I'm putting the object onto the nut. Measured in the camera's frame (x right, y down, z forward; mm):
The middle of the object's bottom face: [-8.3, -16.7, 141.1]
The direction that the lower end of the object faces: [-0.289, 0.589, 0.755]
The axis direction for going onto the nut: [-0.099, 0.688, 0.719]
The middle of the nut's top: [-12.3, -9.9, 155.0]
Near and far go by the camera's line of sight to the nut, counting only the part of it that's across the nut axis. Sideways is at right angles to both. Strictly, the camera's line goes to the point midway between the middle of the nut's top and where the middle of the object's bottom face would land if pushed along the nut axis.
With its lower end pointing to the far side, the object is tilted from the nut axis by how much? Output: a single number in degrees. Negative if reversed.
5.8
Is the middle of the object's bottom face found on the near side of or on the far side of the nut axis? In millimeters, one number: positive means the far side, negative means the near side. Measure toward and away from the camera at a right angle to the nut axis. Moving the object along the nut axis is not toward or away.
-4.7
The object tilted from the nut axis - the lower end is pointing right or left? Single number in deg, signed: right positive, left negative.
-11.1
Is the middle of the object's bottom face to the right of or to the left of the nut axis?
Right
